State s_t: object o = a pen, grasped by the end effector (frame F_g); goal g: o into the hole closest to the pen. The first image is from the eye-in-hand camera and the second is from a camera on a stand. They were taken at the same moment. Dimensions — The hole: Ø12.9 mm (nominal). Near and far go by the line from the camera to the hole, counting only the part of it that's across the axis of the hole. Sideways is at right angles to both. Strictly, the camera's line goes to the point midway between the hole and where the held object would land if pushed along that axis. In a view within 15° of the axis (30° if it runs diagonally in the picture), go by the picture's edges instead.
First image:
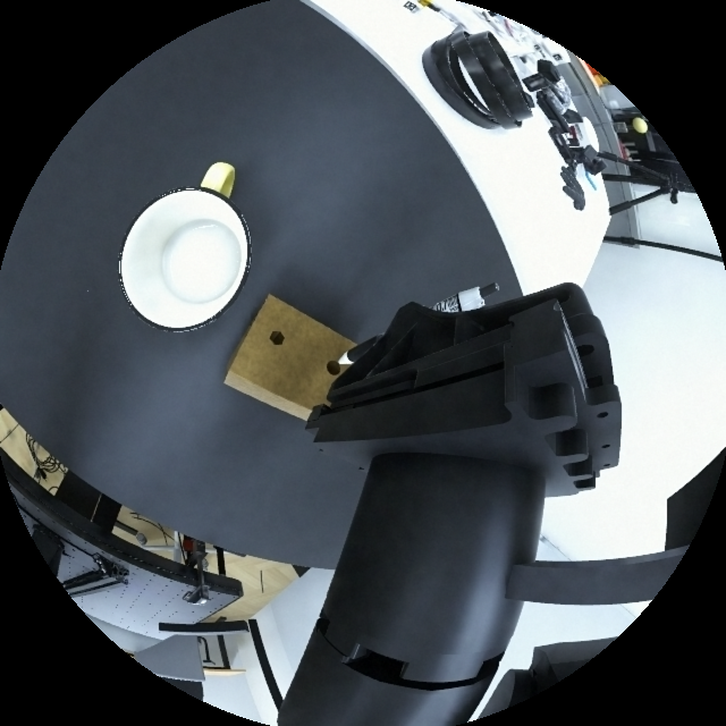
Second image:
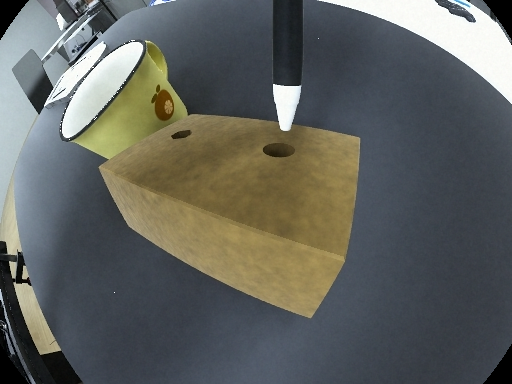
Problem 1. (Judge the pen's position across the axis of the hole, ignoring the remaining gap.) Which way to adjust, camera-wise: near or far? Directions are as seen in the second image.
Near.
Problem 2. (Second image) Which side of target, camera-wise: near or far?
Far.
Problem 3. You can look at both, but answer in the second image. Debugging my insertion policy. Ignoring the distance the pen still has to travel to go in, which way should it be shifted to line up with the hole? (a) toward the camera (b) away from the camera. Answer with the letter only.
a
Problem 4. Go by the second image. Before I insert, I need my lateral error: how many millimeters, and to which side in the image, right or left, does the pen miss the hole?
2.3 mm, right
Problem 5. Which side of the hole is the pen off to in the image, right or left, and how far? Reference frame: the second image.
Right, 2.3 mm
